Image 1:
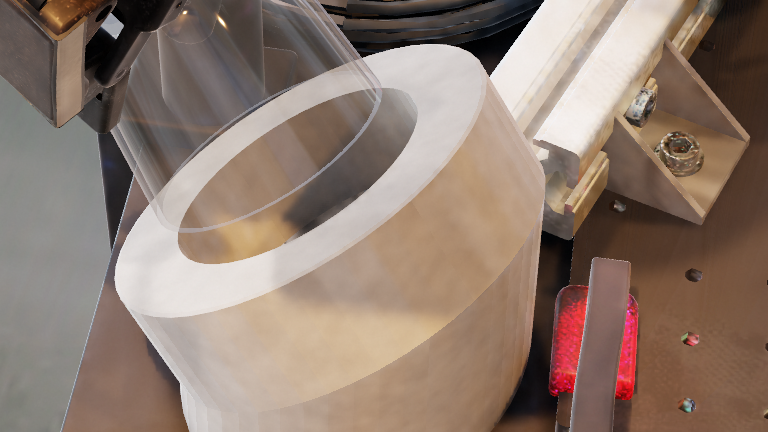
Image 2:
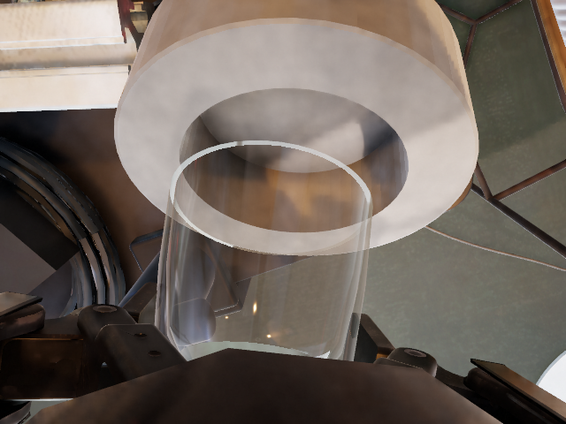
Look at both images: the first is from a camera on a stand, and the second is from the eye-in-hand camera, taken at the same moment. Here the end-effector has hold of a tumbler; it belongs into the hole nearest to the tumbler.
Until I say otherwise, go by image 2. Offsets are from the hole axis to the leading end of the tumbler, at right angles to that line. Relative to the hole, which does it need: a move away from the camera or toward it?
toward
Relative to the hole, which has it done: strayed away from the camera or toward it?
away
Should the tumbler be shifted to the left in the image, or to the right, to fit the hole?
It should be shifted to the right.
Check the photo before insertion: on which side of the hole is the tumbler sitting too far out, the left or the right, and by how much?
The left, 6.9 mm
